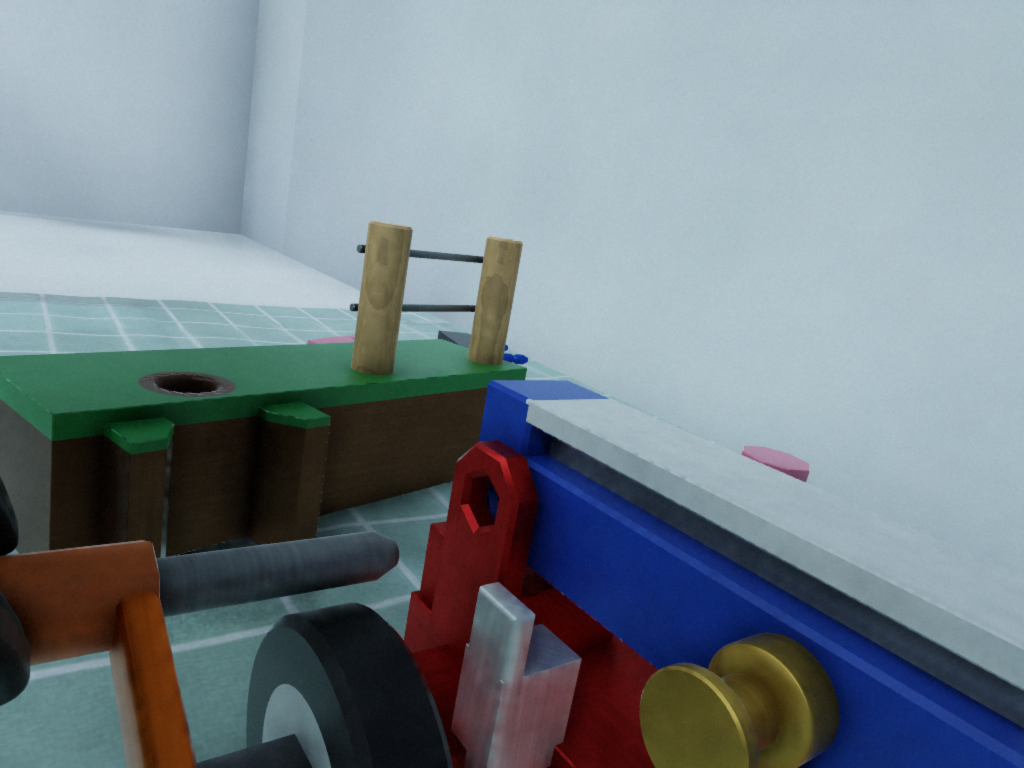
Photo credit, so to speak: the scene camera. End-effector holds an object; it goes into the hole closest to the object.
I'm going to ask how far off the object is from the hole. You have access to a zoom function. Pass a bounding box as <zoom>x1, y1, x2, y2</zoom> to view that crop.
<zoom>220, 320, 600, 700</zoom>
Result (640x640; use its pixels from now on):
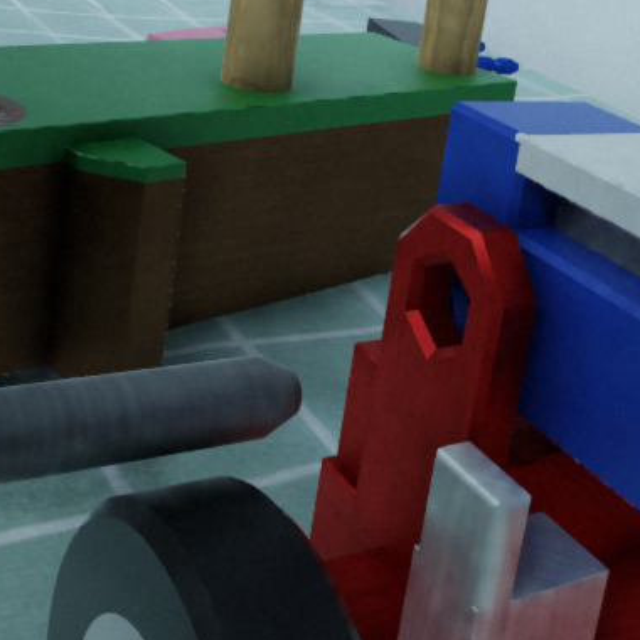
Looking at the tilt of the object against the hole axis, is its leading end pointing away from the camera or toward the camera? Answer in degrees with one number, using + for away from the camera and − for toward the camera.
1
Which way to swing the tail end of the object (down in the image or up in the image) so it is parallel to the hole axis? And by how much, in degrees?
0°
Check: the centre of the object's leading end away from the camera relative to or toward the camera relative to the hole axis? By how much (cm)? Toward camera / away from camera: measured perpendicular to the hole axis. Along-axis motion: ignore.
away, 0.8 cm
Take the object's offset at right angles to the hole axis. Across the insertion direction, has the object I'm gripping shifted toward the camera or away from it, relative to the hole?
It has shifted away from the camera.
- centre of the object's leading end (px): [292, 391]
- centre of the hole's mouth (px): [436, 305]
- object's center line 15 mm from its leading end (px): [147, 413]
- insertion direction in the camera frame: [0.80, 0.00, 0.61]
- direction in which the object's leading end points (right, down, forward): [0.78, 0.01, 0.62]
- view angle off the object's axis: 62°
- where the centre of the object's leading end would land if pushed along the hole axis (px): [403, 373]
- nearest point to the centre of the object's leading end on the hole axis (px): [323, 319]
